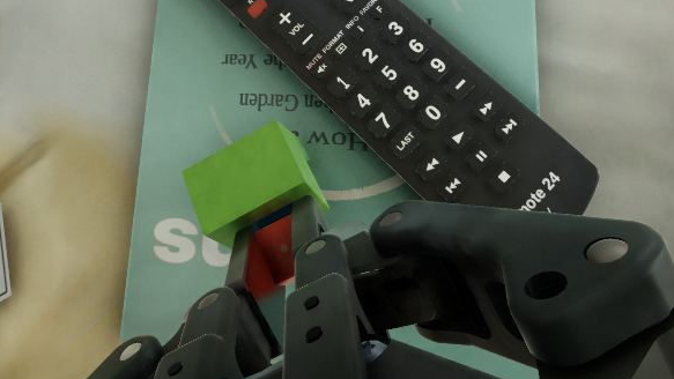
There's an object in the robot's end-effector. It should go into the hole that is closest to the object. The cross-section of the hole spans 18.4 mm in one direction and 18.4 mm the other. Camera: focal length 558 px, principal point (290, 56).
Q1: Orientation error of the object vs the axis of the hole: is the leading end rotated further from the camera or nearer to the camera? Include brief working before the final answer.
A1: Leading end at (279, 224)
10 mm back along its center line: (292, 255)
If it were straight, that would be at (292, 254)
The difference has a component of 1.2 px further from the camera
At about 0.92 px/mm, that's 1.2 / 0.92 = 1.3 mm
Its rear end leans asin(1.3 / 10) = 7° that way, so its leading end points nearer to the camera
=> Nearer
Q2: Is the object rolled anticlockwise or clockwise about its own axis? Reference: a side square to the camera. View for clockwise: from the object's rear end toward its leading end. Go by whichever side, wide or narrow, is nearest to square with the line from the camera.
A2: Anticlockwise
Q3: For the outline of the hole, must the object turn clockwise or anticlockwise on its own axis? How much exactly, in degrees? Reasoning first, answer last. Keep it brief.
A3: Across its leading end, its midline runs from (256, 236) to (302, 213)
Matched to the hole, that would run from (256, 236) to (302, 213)
So it's rolled about 0°
=> 0 deg
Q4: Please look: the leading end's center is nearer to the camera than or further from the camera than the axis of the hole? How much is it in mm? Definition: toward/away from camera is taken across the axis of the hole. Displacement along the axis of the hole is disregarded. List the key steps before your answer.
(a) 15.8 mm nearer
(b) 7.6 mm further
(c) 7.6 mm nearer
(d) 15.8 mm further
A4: Leading end at (279, 224), hole at (277, 221)
Gap along the axis ≈ 3.8 mm
Pushed straight in, it lands at (274, 213)
Its miss has a component of 8.1 px nearer to the camera
Scale that way ≈ 1.06 px/mm
Offset = 8.1 / 1.06 = 7.6 mm
=> c
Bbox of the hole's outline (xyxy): [242, 200, 309, 240]
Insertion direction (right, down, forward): [-0.40, -0.74, 0.54]
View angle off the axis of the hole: 71 deg
